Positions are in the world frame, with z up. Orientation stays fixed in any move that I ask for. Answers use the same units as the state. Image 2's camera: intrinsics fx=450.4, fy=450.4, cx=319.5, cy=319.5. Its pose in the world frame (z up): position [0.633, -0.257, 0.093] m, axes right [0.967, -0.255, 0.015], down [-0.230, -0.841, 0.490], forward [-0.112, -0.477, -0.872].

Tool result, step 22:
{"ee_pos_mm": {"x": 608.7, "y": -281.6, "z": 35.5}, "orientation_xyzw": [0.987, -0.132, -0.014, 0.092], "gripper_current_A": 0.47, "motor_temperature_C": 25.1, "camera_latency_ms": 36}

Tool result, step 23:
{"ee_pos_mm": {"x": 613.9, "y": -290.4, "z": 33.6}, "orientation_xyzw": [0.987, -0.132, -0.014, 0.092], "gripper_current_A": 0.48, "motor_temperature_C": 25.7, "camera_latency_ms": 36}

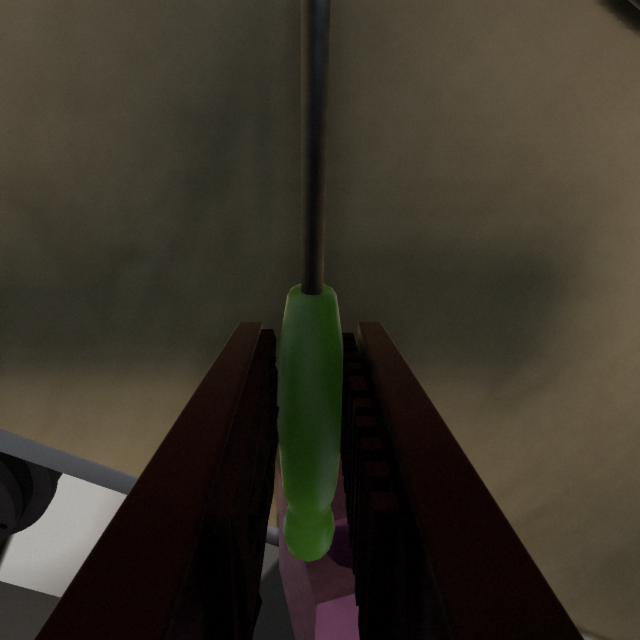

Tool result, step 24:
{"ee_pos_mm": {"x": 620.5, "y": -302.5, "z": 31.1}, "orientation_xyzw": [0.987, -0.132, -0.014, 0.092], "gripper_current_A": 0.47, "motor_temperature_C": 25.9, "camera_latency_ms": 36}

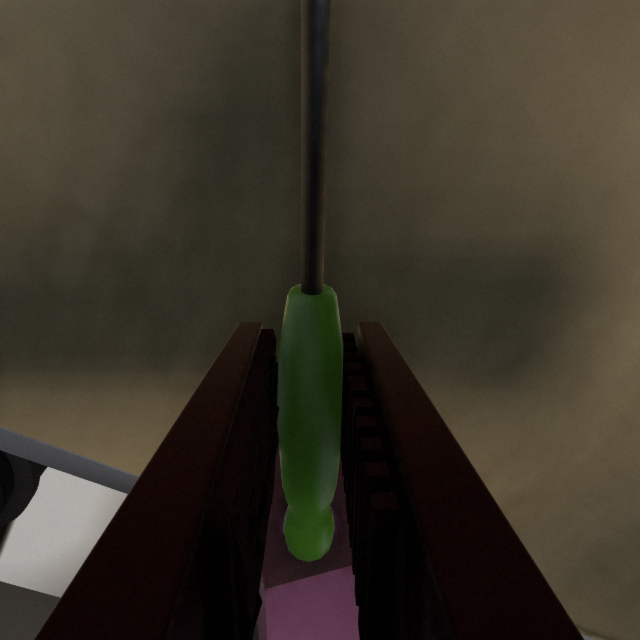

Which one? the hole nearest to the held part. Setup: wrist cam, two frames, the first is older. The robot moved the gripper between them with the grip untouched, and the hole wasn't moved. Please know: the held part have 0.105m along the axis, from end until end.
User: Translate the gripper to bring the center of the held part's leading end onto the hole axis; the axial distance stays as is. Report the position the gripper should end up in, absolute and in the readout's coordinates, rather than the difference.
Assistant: {"x": 620.6, "y": -302.5, "z": 26.5}

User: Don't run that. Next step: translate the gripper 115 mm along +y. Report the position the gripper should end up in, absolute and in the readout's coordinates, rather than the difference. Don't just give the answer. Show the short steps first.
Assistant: Now at {"x": 620.5, "y": -302.5, "z": 31.1}
Move by {"x": 0.0, "y": 115.0, "z": 0.0}
x: 620.5 + 0.0 = 620.5
y: -302.5 + 115.0 = -187.5
z: 31.1 + 0.0 = 31.1
Answer: {"x": 620.5, "y": -187.5, "z": 31.1}

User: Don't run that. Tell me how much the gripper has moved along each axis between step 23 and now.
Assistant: {"x": 6.6, "y": -12.1, "z": -2.5}
